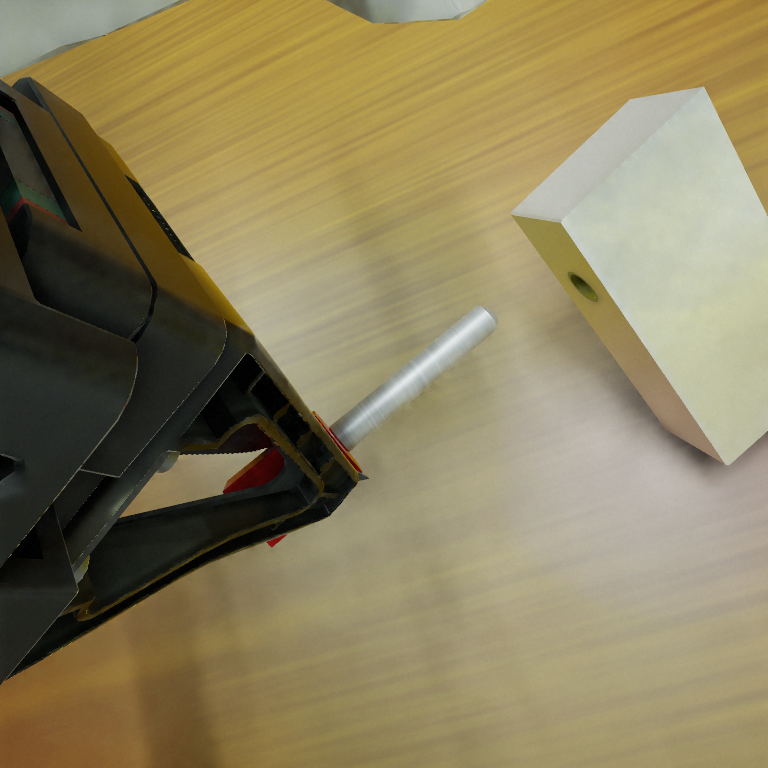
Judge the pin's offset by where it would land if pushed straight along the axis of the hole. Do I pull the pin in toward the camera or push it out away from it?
Push it out away from the camera, 3 mm.
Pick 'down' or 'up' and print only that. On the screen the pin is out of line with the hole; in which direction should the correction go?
down
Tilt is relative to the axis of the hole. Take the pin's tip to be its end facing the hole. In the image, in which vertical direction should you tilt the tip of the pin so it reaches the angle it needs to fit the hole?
Up
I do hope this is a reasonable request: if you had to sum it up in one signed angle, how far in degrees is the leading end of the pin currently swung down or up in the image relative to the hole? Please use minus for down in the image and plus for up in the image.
-3°
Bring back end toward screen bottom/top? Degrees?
Toward screen bottom, 3°
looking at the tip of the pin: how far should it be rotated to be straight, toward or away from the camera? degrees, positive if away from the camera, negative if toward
-8°
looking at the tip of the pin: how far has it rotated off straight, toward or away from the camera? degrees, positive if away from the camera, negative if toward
+8°
